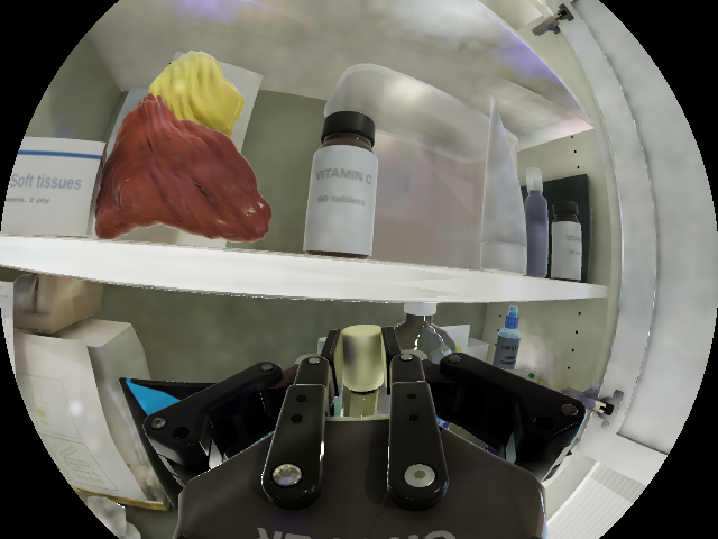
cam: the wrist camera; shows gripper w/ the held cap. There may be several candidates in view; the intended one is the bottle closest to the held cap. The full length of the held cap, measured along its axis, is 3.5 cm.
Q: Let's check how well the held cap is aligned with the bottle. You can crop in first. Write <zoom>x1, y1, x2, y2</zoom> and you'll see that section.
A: <zoom>300, 320, 420, 440</zoom>
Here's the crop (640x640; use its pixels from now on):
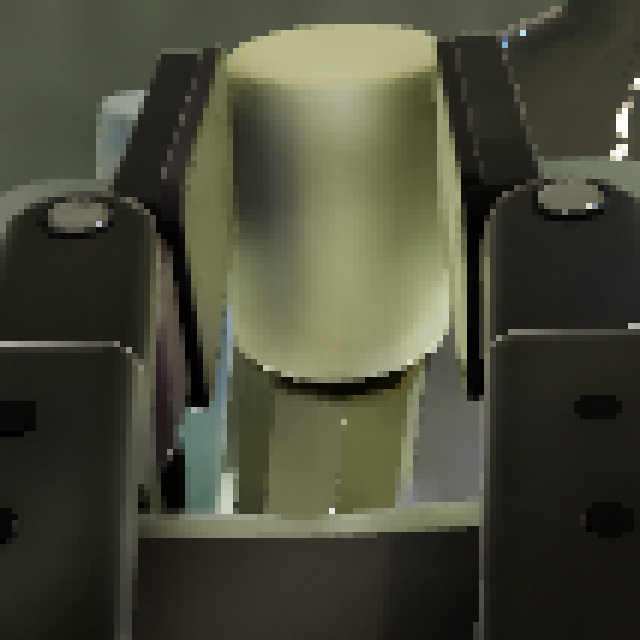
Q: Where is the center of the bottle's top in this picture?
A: (335, 360)
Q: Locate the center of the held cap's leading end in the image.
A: (341, 332)
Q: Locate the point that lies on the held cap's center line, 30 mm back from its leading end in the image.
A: (331, 92)
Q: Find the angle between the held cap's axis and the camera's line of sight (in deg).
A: 62°
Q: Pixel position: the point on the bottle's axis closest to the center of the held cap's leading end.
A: (337, 339)
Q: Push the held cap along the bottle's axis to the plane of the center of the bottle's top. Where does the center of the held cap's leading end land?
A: (339, 353)
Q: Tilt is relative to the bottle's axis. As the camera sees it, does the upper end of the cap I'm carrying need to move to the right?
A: Yes
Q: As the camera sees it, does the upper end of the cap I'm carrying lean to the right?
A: No
